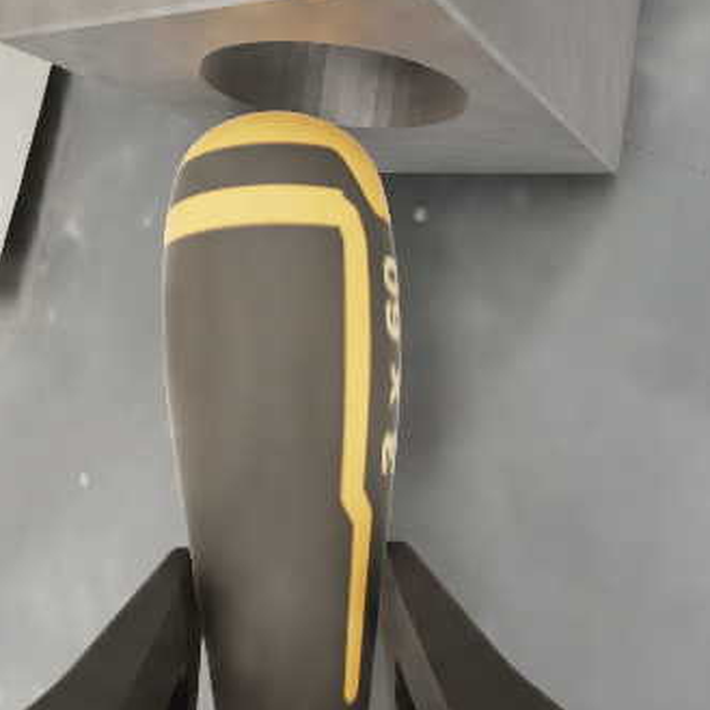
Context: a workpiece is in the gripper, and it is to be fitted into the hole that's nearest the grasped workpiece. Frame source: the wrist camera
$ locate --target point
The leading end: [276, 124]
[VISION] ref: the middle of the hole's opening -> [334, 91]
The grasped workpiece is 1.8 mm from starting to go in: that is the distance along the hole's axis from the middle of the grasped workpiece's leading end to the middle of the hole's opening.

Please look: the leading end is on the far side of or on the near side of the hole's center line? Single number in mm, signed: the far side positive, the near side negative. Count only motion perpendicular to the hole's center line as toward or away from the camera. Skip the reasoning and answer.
14
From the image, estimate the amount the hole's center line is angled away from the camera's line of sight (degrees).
74
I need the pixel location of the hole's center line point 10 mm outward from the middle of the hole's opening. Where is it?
[324, 170]
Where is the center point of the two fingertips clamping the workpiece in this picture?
[291, 579]
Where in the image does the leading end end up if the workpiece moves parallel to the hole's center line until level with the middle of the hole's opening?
[278, 111]
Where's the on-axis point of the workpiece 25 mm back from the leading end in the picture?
[279, 296]
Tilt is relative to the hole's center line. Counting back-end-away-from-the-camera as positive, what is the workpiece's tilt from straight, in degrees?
-9 degrees
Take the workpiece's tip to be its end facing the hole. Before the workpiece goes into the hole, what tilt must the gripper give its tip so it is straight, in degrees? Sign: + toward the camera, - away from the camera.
+9°
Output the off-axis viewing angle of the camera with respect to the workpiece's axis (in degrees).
67
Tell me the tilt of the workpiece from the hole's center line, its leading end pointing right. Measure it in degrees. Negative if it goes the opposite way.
-8
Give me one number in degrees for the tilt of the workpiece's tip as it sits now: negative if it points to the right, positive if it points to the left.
+8°
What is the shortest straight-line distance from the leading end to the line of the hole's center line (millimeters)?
15
